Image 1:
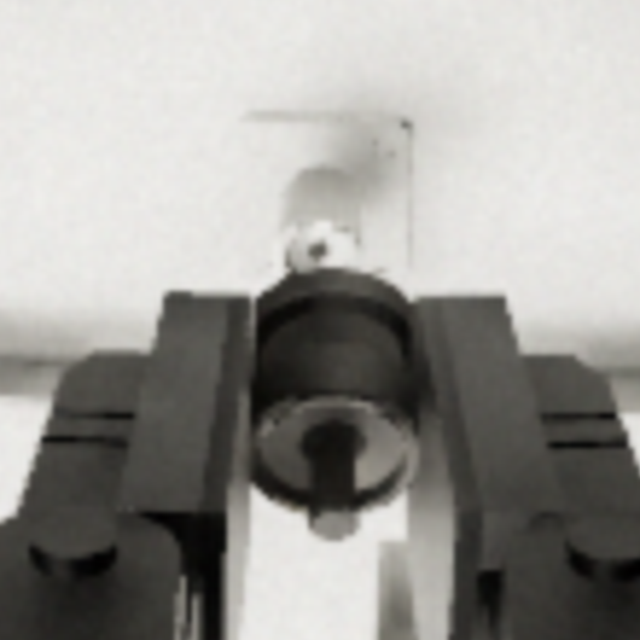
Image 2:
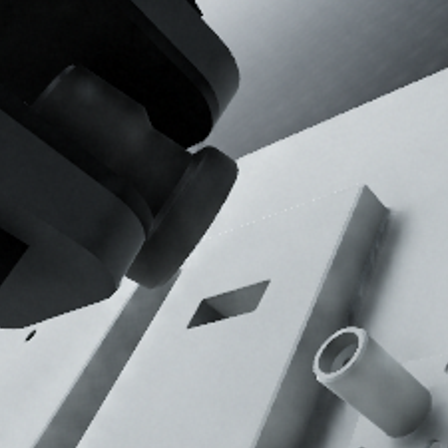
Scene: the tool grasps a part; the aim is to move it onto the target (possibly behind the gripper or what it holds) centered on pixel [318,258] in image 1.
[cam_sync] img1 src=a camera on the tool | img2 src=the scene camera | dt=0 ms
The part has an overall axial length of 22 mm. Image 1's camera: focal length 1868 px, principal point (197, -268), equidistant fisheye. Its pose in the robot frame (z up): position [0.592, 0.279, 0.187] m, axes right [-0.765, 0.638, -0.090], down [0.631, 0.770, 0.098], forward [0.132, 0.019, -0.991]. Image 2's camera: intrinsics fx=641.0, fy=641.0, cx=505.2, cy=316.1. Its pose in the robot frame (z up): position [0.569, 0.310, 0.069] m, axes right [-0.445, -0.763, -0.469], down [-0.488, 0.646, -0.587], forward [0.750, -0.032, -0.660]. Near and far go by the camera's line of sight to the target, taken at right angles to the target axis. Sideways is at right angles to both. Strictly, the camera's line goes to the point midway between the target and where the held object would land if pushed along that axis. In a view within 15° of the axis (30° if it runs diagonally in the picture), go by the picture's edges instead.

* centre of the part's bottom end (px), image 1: (331, 334)
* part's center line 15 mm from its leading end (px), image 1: (332, 460)
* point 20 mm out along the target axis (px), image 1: (311, 346)
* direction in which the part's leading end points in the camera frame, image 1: [0.05, -0.36, 0.93]
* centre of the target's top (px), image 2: (338, 352)
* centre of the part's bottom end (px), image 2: (197, 227)
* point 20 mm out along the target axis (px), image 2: (214, 246)
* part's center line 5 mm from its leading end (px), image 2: (146, 196)
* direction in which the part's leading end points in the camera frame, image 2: [0.69, 0.49, 0.53]
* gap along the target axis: 23.7 mm
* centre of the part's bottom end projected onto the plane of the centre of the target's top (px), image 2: (351, 360)
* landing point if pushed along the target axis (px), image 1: (337, 230)
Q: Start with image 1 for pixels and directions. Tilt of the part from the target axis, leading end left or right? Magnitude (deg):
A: 2.5° left
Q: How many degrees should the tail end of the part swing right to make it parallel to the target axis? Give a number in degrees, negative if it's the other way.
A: -2.5
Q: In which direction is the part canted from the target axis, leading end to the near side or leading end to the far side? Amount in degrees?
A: 15.6° to the near side
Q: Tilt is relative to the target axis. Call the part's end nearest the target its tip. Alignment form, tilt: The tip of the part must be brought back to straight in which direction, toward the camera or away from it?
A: The tip must be brought back 15.6° away from the camera.
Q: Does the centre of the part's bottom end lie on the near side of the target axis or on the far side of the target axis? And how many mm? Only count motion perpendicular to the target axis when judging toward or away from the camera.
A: 2.9 mm to the near side
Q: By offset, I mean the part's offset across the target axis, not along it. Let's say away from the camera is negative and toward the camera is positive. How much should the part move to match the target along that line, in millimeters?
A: -2.9 mm
